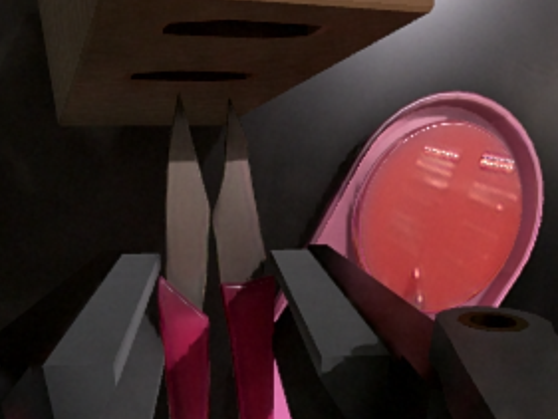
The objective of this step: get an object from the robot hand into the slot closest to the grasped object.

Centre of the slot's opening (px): (193, 76)
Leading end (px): (204, 92)
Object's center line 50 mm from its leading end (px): (221, 367)
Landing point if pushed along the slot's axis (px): (202, 72)
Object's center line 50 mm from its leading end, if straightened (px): (223, 367)
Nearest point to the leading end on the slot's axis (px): (194, 95)
